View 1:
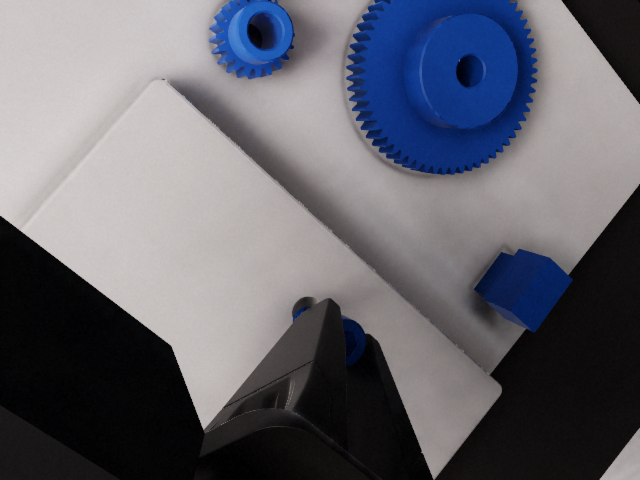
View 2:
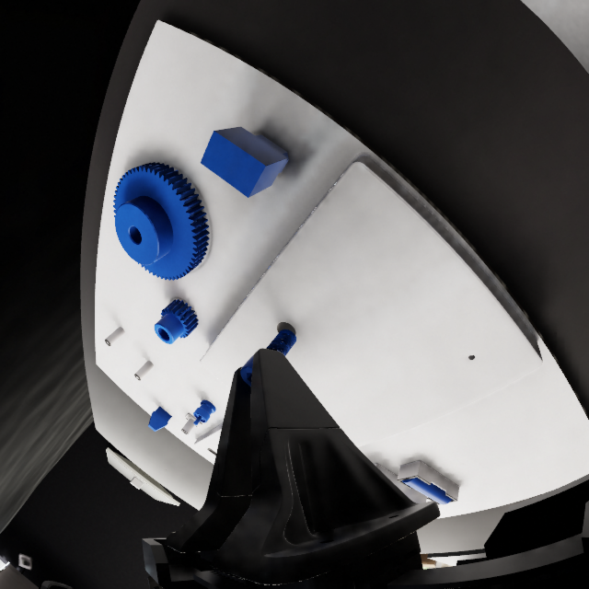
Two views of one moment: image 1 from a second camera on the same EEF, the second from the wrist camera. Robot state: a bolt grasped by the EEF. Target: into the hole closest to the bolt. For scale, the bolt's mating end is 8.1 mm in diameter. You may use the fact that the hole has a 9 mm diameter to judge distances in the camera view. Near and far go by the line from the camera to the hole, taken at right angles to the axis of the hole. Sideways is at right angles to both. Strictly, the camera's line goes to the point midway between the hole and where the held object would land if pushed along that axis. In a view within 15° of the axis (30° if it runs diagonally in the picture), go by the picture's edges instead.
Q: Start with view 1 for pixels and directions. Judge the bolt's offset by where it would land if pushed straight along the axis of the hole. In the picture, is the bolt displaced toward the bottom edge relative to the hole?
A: Yes
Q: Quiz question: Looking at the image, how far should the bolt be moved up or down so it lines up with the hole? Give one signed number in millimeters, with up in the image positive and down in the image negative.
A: +2 mm
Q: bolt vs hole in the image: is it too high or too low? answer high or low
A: low
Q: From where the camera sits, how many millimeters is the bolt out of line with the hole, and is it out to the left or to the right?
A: 1 mm, to the left
